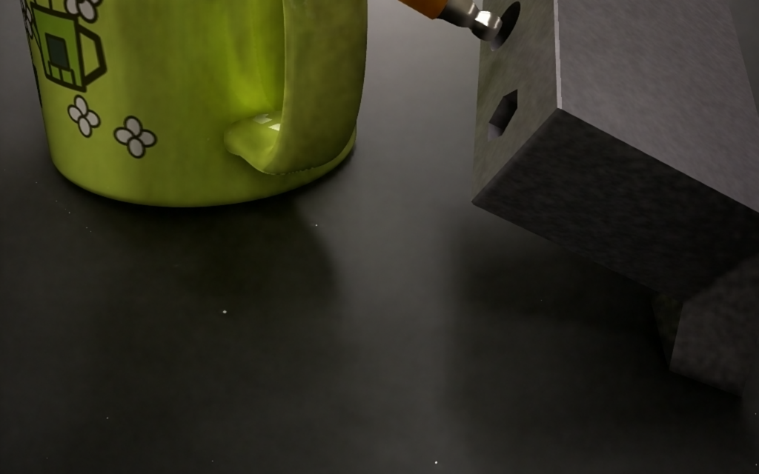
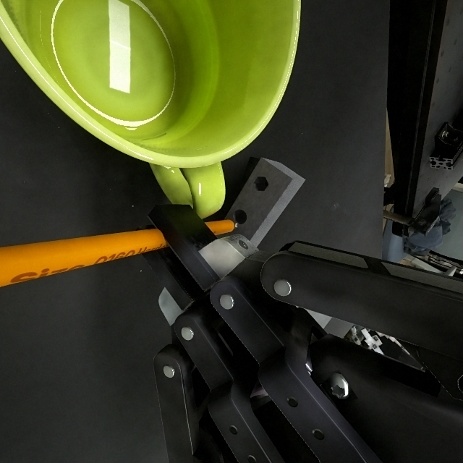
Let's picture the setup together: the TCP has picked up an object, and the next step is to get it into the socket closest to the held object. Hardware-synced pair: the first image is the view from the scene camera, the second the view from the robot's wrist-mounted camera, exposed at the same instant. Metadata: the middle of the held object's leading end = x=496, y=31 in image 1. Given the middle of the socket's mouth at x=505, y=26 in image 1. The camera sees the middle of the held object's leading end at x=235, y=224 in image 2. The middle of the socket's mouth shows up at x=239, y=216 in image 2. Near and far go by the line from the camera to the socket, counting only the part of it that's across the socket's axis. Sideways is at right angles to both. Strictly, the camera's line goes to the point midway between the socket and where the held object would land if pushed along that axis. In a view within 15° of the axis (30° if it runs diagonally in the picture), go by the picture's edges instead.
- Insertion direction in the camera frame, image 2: [0.45, -0.19, 0.87]

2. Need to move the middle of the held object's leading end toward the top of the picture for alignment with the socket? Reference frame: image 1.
Yes

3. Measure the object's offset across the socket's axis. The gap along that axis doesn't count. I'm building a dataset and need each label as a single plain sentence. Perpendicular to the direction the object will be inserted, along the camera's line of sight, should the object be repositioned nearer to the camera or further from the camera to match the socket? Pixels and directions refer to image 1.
It should be repositioned further from the camera.

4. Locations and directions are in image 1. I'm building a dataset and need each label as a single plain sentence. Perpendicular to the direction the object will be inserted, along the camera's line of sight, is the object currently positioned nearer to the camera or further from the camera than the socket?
It is positioned nearer to the camera.

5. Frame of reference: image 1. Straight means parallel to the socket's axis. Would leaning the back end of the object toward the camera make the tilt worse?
No

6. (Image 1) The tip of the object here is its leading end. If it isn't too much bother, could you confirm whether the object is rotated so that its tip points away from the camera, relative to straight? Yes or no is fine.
No
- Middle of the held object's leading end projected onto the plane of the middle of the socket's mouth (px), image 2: x=237, y=223
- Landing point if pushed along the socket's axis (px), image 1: x=508, y=37
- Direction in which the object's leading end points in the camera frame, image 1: [0.87, 0.44, 0.20]
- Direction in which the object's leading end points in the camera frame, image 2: [0.43, -0.11, 0.90]
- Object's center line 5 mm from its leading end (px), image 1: x=473, y=18
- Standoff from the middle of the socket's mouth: 2 mm
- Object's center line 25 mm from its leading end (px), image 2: x=217, y=227
